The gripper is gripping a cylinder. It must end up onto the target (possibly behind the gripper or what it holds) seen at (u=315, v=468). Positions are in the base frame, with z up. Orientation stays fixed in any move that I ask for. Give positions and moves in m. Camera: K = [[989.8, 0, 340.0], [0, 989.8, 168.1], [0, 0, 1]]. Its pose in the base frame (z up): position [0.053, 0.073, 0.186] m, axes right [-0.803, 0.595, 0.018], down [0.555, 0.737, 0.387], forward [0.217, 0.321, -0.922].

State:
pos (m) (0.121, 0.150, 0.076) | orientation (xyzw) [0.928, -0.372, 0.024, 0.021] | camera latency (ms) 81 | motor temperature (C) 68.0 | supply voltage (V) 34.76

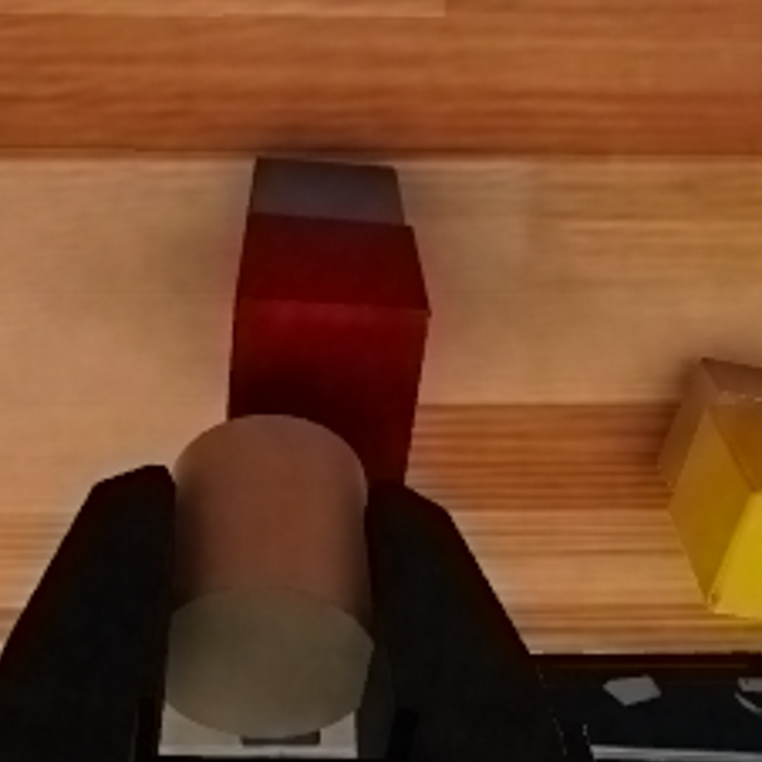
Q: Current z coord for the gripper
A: 0.076 m
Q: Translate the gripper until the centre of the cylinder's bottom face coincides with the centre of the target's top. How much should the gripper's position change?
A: (-0.003, 0.007, -0.008)
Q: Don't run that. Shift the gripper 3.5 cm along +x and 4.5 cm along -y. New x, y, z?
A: (0.156, 0.105, 0.076)
